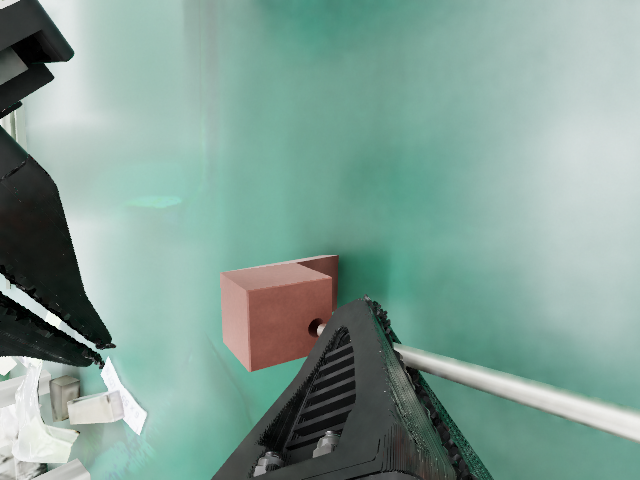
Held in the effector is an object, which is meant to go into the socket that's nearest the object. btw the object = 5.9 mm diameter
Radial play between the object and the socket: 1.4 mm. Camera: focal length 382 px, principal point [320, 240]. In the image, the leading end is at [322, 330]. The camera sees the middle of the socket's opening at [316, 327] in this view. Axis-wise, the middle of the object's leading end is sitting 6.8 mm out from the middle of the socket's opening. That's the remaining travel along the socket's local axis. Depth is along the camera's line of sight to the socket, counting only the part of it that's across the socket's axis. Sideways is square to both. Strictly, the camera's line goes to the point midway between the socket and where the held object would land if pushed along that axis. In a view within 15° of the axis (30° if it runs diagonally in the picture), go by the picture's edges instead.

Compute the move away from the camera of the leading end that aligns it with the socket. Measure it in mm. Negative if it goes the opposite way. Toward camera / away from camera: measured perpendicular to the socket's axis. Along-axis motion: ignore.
2.1

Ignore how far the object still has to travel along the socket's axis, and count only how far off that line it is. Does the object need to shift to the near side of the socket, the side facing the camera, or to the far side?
far

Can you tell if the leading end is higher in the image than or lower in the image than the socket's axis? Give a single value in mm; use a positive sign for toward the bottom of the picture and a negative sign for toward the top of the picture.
-0.3

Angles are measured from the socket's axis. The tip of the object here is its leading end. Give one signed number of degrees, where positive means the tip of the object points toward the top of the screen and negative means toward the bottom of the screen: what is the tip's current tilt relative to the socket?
-8
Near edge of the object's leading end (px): [317, 327]
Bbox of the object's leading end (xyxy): [316, 323, 328, 337]
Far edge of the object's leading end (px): [327, 333]
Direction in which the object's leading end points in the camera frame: [-0.53, 0.04, 0.85]
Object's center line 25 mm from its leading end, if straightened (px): [357, 352]
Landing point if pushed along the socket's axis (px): [314, 325]
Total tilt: 10°
